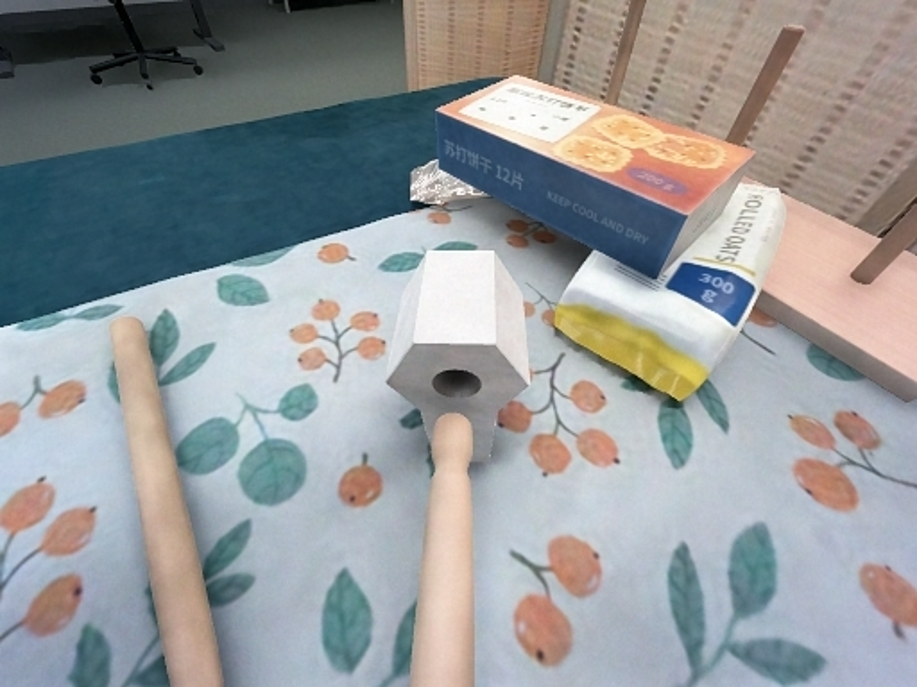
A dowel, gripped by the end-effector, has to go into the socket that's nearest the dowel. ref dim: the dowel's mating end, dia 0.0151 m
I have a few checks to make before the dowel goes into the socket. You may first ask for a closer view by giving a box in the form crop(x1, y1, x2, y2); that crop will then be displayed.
crop(280, 330, 550, 600)
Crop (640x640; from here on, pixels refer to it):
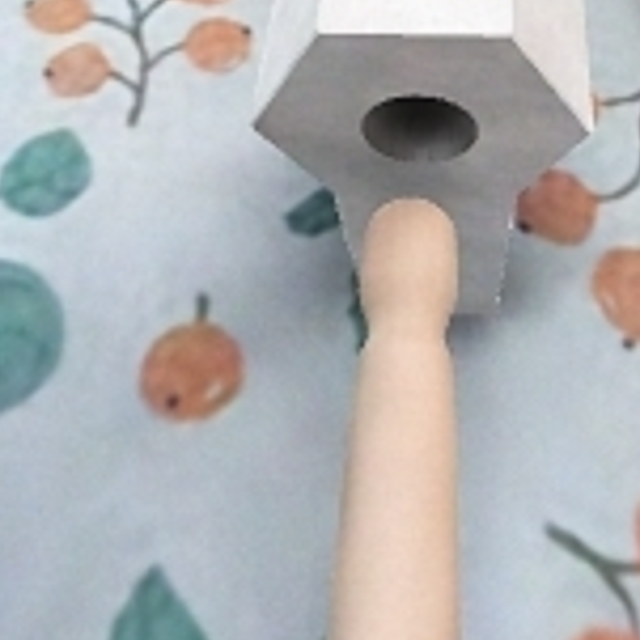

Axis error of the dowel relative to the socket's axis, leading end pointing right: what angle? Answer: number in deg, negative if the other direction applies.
-1.0

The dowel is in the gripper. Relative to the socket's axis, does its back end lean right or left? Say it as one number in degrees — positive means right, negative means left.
1.0

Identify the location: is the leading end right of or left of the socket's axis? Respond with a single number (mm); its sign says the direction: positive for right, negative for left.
-0.5

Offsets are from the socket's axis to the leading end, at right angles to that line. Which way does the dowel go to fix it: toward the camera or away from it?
Toward the camera, 9.8 mm.

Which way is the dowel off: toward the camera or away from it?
Away from the camera, 9.8 mm.

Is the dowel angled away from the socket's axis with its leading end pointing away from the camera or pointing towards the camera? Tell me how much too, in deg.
1.4° away
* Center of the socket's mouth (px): [419, 130]
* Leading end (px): [411, 203]
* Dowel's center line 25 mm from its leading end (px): [405, 351]
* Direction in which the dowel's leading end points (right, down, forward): [0.03, -0.74, 0.67]
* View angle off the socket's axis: 55.1°

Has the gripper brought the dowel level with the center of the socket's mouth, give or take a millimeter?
No
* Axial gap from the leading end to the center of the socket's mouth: 7.7 mm
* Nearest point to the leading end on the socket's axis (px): [417, 171]
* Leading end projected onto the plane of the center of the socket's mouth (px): [414, 163]
